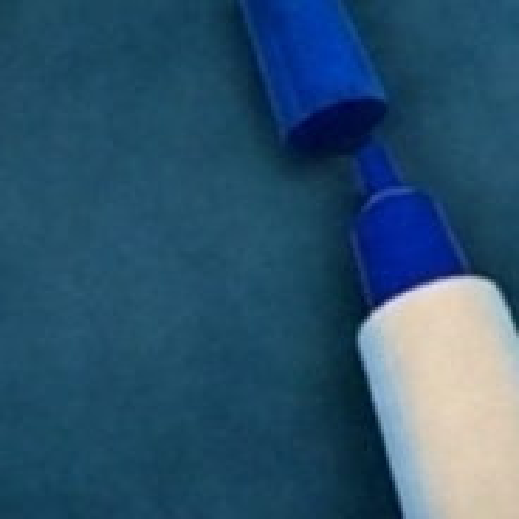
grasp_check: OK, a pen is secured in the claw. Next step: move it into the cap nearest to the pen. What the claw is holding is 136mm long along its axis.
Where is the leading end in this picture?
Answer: [371, 155]

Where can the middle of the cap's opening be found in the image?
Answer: [337, 126]

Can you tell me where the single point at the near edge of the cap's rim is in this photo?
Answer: [328, 106]

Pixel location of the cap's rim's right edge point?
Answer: [385, 107]

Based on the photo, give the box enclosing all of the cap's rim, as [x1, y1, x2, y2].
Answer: [288, 98, 385, 151]

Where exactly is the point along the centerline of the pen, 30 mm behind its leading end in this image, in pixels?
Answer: [452, 386]

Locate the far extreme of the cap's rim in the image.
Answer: [344, 144]

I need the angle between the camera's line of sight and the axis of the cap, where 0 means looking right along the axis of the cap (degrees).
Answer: 67°

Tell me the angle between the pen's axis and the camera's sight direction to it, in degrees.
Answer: 51°

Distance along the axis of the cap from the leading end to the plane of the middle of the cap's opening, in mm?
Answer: 6.3 mm

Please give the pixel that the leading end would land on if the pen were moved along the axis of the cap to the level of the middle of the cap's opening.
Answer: [353, 110]

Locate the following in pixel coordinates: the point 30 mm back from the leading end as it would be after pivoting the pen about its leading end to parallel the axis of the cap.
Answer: [459, 396]

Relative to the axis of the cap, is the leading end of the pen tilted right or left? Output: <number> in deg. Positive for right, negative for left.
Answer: 1

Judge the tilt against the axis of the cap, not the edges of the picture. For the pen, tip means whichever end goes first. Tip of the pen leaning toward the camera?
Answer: No

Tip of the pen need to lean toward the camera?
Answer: Yes

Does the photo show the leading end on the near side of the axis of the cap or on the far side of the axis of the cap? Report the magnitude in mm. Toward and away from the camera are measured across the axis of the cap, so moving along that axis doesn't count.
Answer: near side, 2.8 mm

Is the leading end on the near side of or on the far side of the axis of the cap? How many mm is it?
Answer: near side, 2.8 mm

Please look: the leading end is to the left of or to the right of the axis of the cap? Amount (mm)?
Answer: right, 2.6 mm

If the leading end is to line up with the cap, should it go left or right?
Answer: left
